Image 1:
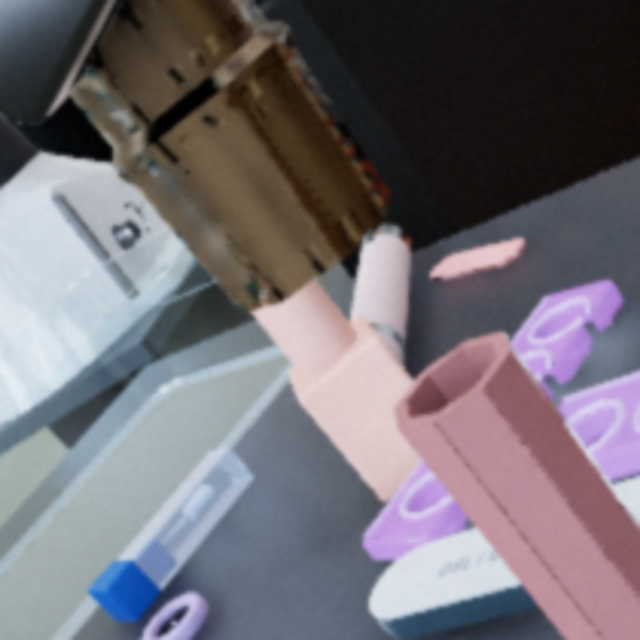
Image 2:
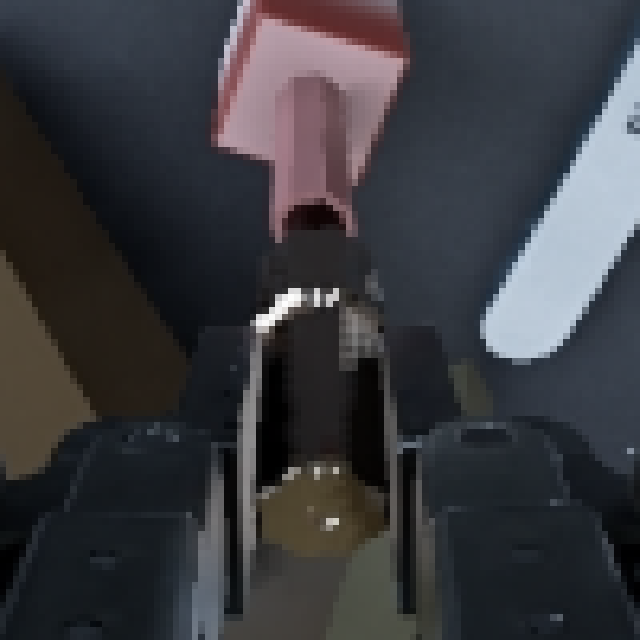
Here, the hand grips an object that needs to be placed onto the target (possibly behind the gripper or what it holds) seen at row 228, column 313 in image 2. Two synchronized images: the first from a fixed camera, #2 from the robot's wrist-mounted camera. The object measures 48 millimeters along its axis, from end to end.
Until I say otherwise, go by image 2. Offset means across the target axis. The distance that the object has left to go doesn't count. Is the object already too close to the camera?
Yes
